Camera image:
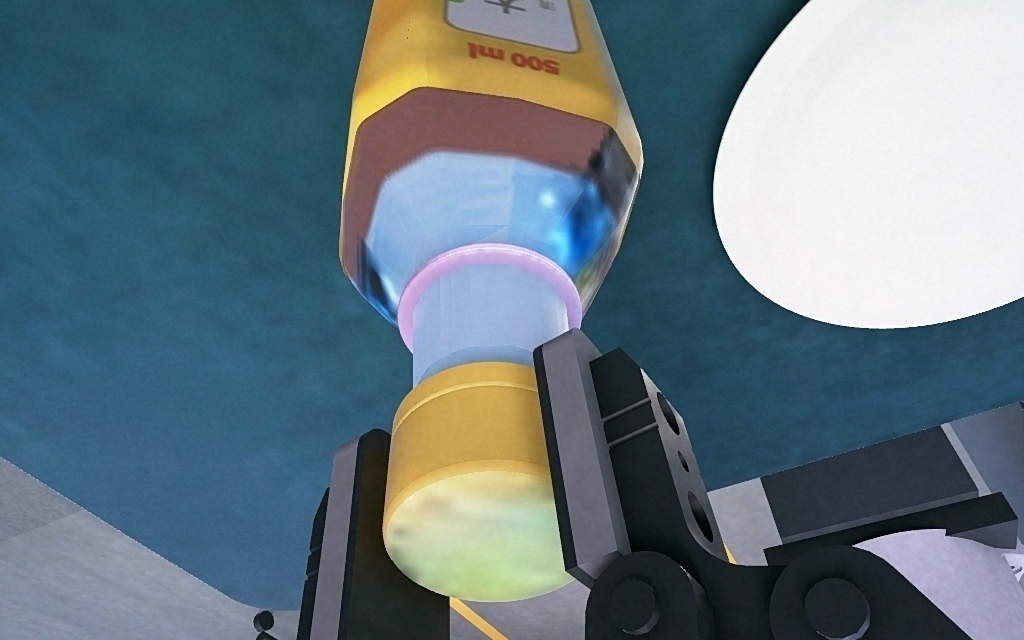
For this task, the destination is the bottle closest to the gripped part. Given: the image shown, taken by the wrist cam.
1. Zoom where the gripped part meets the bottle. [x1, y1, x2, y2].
[300, 200, 680, 580]
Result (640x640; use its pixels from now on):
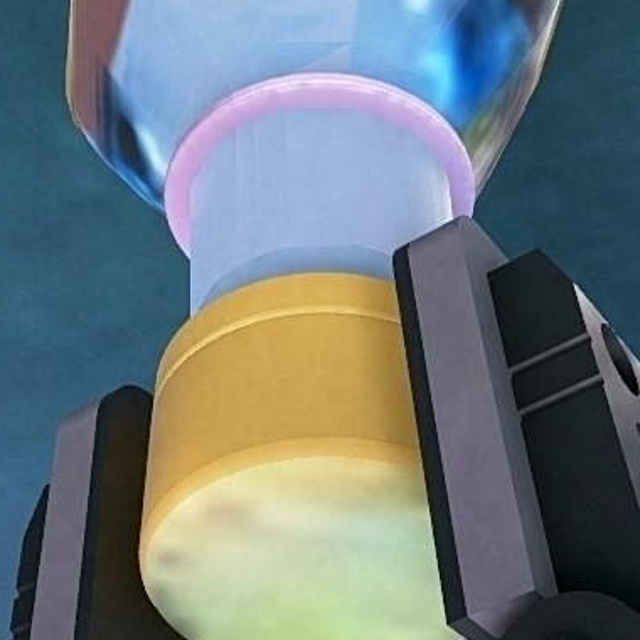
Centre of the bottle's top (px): [326, 340]
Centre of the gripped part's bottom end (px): [323, 394]
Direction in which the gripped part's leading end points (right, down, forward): [-0.02, -0.62, 0.79]
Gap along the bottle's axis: 5 mm
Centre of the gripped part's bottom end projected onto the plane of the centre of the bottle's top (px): [322, 354]
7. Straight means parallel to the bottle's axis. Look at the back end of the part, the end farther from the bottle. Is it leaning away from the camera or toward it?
Toward it
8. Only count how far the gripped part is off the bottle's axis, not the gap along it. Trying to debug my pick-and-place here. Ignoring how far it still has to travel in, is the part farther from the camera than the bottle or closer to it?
Farther
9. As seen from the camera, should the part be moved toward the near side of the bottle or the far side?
near
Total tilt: 5°
